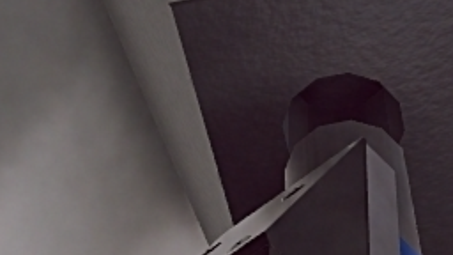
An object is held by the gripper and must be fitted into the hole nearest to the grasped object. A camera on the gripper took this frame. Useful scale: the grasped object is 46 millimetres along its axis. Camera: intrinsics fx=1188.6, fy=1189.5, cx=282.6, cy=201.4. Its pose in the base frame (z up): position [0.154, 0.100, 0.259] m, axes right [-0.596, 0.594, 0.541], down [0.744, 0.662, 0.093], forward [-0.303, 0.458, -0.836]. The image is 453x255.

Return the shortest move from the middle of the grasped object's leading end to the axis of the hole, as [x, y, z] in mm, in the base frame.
[-0.6, -0.7, 0.4]
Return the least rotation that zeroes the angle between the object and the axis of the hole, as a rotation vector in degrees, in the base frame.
[2, -1, -2]
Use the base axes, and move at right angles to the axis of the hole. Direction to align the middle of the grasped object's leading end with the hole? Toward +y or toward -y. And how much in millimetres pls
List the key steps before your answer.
Move to the right ≈ 0.3 mm, along [-0.64, 0.50, 0.58]
Move away from the viewer ≈ -0.9 mm, along [0.40, 0.86, -0.30]
y: 0.3 × 0.5 + -0.9 × 0.86 = -0.6 mm
So: -y, 0.6 mm
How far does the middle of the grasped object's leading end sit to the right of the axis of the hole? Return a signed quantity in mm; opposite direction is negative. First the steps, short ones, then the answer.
Leading end at [346, 171], hole at [343, 127]
Gap along the axis ≈ 12.9 mm
Pushed straight in, it lands at [342, 133]
Its miss has a component of 1.6 px to the left
Scale that way ≈ 5.92 px/mm
Offset = 1.6 / 5.92 = 0.3 mm
So: -0.3
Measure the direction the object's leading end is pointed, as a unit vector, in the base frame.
[-0.67, -0.02, -0.74]
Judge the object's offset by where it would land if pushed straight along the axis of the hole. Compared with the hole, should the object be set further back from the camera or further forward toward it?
Further forward
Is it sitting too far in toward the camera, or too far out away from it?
Too far out away from it
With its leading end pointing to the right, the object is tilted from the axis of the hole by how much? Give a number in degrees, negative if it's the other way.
0
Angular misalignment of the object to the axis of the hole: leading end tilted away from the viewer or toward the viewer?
Toward
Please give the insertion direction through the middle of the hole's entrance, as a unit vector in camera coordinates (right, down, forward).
[0.00, -0.53, 0.85]
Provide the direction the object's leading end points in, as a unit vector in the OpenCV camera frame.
[-0.01, -0.58, 0.82]
